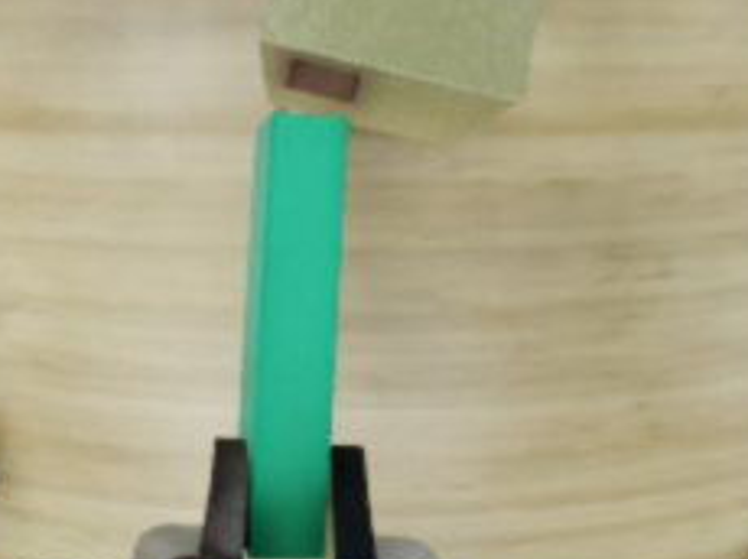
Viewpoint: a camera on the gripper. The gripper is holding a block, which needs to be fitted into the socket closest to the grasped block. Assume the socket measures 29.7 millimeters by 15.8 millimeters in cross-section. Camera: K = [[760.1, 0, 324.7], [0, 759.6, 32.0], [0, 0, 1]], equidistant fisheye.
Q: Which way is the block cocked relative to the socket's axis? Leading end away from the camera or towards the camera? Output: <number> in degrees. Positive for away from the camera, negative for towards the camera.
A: -1

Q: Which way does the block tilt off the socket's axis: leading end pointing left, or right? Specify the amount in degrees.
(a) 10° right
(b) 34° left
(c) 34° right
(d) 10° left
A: d

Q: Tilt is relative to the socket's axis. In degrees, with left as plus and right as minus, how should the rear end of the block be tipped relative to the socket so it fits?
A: +10°

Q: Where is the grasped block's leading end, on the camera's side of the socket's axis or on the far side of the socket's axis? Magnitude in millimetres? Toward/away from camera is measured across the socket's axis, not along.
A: Unclear from this view: probably between 3 mm to the camera's side and 11 mm to the far side. I'd look again from closer, or from another side.

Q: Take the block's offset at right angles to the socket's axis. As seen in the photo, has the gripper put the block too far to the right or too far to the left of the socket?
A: It has put it too far to the left.

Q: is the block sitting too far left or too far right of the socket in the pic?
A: too far left

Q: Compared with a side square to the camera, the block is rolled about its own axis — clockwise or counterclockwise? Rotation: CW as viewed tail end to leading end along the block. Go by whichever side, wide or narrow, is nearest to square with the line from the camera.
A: Clockwise

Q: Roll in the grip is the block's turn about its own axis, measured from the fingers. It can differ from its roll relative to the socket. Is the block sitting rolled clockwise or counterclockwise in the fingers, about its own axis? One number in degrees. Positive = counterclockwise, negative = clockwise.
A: -8

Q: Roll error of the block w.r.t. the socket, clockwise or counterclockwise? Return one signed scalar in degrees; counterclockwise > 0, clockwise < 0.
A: -9

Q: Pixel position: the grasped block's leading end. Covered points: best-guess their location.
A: (298, 123)

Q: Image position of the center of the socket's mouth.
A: (320, 80)

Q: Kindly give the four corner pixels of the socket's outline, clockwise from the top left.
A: (284, 55), (363, 74), (351, 102), (284, 86)

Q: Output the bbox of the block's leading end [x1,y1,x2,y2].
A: [255, 109, 348, 134]

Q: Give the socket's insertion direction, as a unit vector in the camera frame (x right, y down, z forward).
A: [0.23, -0.93, 0.28]

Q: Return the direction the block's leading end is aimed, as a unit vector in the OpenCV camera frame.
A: [0.05, -0.96, 0.26]

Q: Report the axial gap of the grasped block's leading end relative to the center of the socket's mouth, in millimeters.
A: 10 mm

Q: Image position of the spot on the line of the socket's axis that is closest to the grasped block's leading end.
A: (309, 126)

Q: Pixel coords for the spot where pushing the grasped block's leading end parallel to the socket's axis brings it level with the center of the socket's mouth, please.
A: (309, 77)
